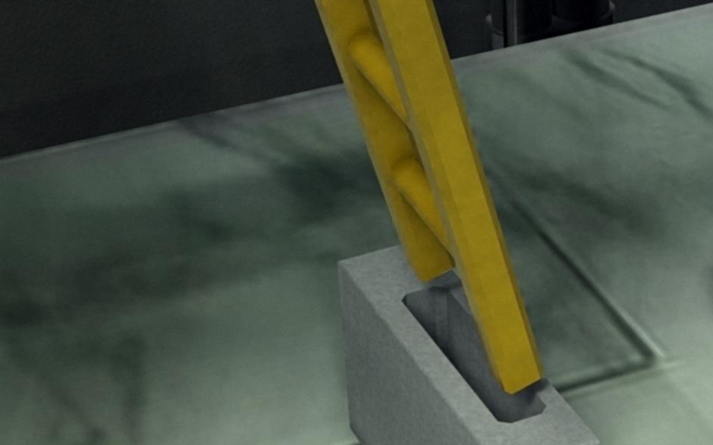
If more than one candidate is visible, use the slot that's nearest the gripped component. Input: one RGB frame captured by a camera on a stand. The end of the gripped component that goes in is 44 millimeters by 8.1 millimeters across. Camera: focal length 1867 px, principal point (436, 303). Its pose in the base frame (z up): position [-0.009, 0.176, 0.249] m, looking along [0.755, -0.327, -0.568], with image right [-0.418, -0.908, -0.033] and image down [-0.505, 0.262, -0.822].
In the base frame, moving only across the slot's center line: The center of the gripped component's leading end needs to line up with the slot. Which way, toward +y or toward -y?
+y
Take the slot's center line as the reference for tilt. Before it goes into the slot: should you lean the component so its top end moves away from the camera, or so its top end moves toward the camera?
away
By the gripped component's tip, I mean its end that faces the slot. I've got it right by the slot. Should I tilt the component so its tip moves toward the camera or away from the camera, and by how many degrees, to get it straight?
Tip toward the camera, 10.4°
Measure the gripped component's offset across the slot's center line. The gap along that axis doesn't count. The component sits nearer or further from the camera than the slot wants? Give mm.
Further, 3.4 mm.
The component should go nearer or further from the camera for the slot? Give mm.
Nearer, 3.4 mm.
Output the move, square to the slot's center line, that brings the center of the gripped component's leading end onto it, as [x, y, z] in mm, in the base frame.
[-2.7, 2.3, 0.0]
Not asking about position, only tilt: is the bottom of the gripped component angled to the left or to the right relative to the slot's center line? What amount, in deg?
right, 11.9 deg
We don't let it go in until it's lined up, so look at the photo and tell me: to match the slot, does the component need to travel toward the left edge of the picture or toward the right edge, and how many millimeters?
Toward the left edge, 1.0 mm
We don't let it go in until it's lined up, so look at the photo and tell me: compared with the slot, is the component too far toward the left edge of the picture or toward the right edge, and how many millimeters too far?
Toward the right edge, 1.0 mm
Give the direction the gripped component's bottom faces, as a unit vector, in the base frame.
[0.07, -0.26, -0.96]
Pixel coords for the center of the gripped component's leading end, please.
(475, 321)
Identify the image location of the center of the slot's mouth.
(470, 351)
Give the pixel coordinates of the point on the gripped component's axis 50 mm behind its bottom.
(409, 119)
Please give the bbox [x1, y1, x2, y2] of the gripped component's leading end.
[407, 247, 549, 401]
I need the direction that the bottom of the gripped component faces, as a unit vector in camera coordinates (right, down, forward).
[0.24, 0.69, 0.69]
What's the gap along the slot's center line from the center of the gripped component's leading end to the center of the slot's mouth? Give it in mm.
4.5 mm
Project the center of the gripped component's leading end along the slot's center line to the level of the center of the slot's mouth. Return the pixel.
(475, 340)
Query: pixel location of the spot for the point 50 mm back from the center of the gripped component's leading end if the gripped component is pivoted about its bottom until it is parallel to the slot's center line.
(469, 83)
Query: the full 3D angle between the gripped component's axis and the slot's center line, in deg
15.7 deg
